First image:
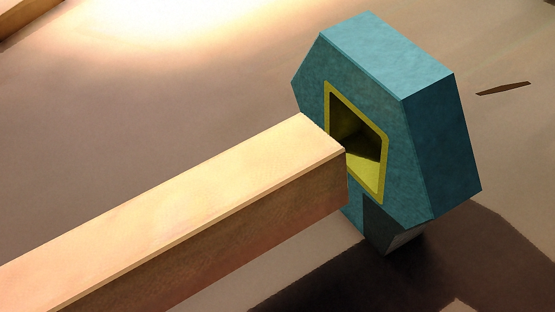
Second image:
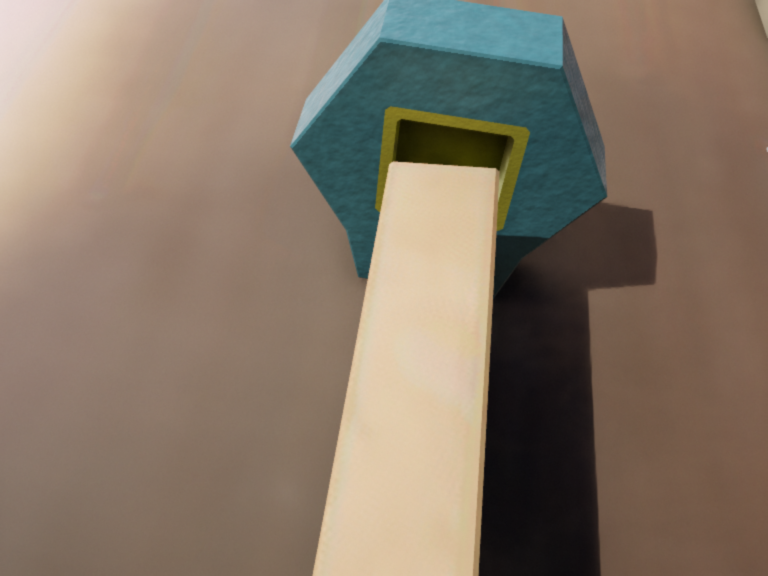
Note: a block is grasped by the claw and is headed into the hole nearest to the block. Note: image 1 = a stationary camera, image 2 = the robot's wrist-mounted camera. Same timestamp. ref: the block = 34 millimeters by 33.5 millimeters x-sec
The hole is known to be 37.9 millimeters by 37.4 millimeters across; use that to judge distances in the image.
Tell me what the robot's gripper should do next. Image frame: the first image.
Roll the block 6° clockwise, as seen from its rear end. Then guide it straight in.
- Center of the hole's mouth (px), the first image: [353, 143]
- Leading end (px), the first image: [325, 157]
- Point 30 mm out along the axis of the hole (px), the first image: [299, 172]
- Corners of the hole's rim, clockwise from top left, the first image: [329, 90], [382, 138], [377, 195], [329, 147]
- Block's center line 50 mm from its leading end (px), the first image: [229, 209]
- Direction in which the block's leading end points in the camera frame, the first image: [0.83, -0.44, 0.33]
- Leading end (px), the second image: [442, 204]
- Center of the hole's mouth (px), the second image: [447, 172]
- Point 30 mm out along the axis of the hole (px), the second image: [438, 237]
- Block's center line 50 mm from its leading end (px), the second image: [428, 327]
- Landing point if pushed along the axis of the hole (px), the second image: [446, 171]
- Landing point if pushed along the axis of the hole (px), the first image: [353, 142]
